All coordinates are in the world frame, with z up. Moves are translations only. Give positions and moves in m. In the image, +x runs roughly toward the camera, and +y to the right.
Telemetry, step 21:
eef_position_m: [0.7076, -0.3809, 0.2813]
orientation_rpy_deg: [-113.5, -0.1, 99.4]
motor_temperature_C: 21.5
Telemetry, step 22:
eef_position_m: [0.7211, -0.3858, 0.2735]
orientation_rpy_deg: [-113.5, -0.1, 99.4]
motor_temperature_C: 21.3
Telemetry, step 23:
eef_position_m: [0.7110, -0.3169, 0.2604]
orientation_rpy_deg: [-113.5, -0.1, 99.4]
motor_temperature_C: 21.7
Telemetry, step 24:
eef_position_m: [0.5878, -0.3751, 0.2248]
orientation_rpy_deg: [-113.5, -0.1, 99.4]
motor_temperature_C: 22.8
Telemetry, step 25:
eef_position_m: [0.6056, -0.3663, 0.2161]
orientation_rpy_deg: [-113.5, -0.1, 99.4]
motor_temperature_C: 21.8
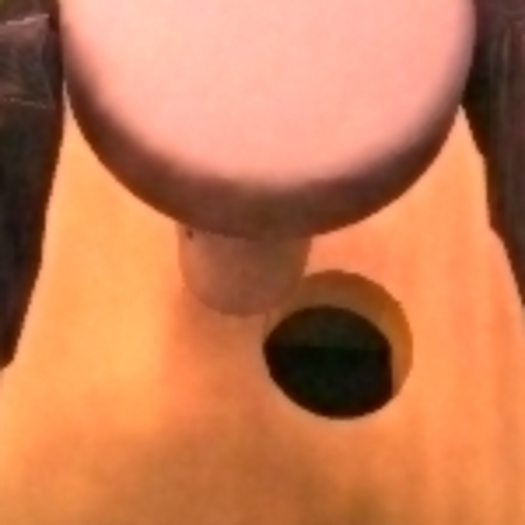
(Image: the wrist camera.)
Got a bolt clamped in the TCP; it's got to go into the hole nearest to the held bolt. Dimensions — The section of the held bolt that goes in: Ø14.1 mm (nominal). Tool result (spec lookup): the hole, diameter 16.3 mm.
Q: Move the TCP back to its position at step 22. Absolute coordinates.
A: [0.7211, -0.3858, 0.2735]
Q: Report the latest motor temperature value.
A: 21.8 C
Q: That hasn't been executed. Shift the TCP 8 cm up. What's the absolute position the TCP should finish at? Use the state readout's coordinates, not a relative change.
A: [0.6056, -0.3663, 0.2961]
